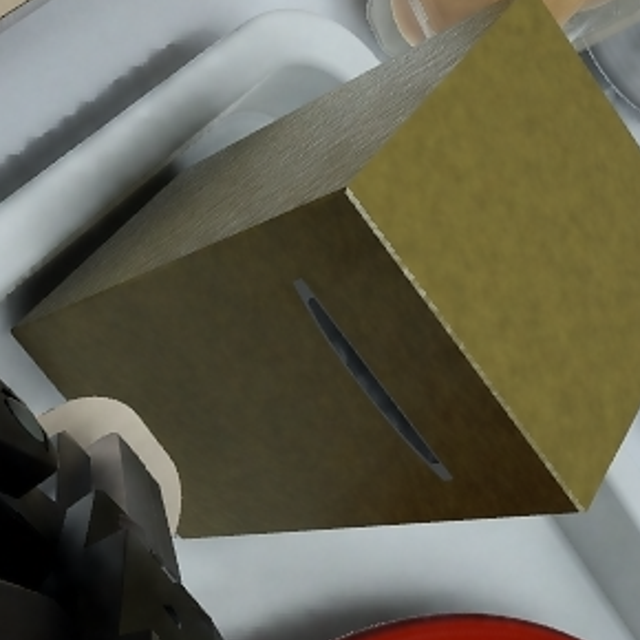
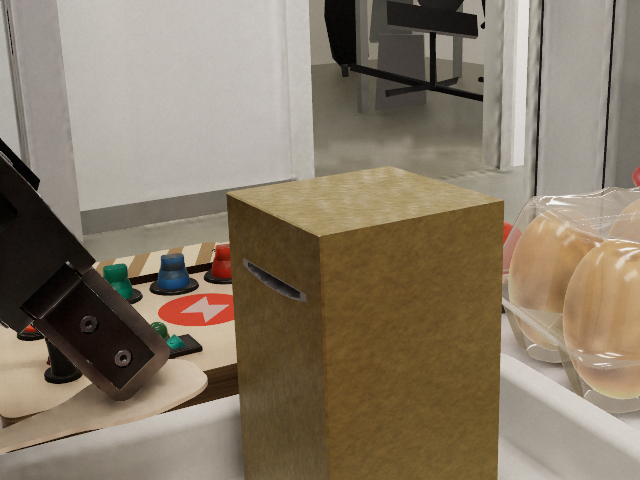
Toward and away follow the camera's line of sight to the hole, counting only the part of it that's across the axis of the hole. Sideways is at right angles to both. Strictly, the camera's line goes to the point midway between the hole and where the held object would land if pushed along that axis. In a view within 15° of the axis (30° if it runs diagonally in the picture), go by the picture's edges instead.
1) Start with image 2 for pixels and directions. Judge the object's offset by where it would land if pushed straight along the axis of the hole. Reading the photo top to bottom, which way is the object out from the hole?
Toward the bottom
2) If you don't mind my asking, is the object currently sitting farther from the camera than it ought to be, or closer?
farther
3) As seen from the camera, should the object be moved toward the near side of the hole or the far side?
near
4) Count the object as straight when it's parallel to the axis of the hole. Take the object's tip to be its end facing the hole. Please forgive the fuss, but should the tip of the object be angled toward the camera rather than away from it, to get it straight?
No
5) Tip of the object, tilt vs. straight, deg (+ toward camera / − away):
4°
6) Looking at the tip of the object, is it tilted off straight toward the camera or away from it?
Toward
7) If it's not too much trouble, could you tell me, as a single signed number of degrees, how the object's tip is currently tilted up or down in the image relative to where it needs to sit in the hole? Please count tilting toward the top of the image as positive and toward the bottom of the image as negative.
+4°
